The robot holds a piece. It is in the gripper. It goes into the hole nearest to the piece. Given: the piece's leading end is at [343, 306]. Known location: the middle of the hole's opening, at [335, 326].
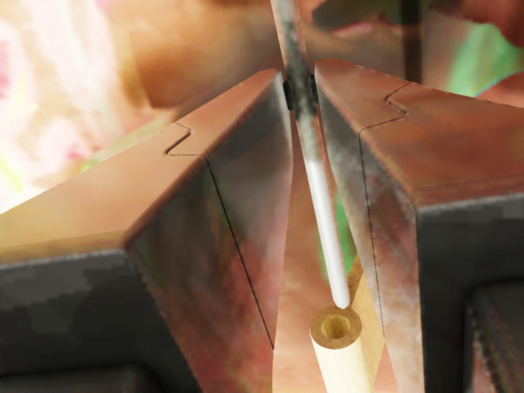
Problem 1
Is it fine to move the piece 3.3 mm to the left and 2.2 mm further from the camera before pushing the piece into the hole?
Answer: Yes. It's already straight, so go ahead.
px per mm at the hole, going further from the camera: 3.0
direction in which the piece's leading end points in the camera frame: [0.21, 0.74, 0.64]
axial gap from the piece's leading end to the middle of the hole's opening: 11.3 mm
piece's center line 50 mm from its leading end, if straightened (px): [312, 164]
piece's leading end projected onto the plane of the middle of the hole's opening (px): [348, 330]
